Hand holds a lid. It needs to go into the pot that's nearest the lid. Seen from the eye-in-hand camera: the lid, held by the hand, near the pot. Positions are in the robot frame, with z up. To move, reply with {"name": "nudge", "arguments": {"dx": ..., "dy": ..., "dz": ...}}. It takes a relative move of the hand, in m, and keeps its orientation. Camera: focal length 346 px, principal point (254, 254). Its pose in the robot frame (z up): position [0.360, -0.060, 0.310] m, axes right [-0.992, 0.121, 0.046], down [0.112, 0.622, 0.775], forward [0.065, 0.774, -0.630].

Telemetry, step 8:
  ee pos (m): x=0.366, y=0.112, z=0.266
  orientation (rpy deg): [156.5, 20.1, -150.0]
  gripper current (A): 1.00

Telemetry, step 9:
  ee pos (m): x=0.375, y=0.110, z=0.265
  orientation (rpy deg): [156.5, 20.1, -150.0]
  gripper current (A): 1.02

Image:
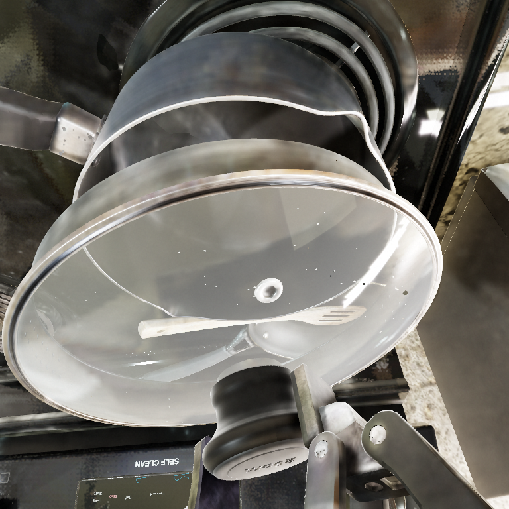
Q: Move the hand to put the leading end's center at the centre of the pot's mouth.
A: {"name": "nudge", "arguments": {"dx": -0.003, "dy": 0.008, "dz": -0.048}}

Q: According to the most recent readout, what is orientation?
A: [156.5, 20.1, -150.0]
